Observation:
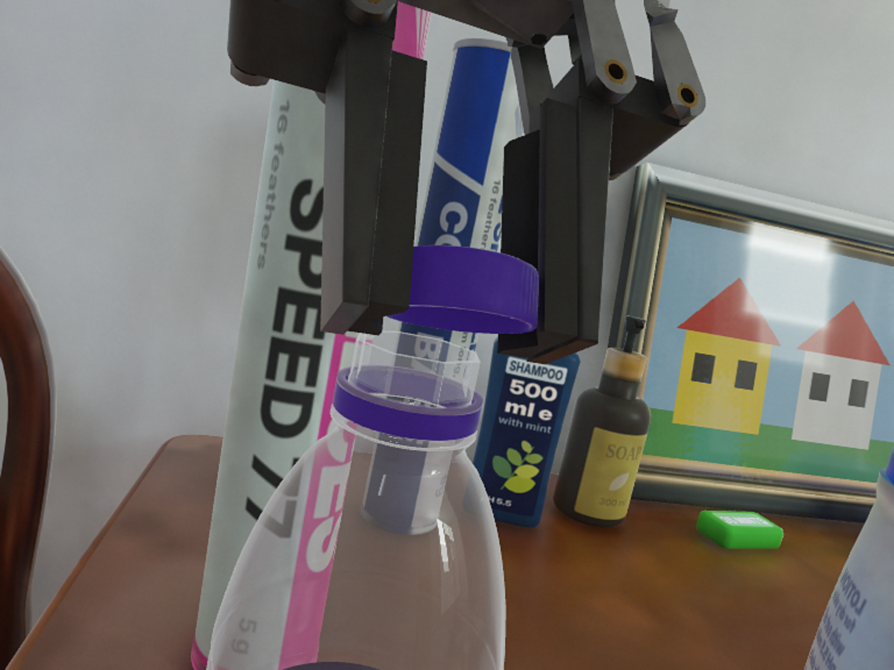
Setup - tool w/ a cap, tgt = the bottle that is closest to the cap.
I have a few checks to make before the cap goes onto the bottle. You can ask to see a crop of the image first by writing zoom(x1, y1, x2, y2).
zoom(340, 100, 630, 390)
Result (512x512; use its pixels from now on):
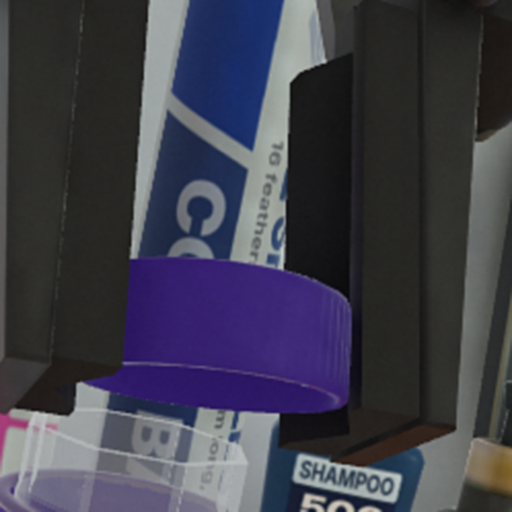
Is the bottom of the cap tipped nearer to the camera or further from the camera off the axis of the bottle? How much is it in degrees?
Nearer, 17°
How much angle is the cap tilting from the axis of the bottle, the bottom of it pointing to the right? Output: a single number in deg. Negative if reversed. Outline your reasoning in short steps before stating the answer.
Bottom at x=207, y=390
10 mm back along its center line: x=216, y=307
If it were straight, that would be at x=224, y=306
The difference has a component of 6.9 px to the left
At about 8.55 px/mm, that's 6.9 / 8.55 = 0.8 mm
Its top leans asin(0.8 / 10) = 5° that way, so its bottom points to the right
Final answer: 5
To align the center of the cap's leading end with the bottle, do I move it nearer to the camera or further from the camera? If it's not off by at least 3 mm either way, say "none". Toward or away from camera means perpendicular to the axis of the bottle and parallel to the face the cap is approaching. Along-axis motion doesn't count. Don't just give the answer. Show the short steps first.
Bottom at x=207, y=390, bottle at x=139, y=434
Gap along the axis ≈ 6.9 mm
Pushed straight on, it lands at x=196, y=446
Its miss has a component of 1.0 px nearer to the camera
Scale that way ≈ 1.61 px/mm
Offset = 1.0 / 1.61 = 0.6 mm
Final answer: none
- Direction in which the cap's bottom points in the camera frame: [-0.11, 0.99, -0.13]
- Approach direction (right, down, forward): [-0.19, 0.97, 0.17]
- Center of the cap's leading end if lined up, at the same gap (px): x=149, y=378
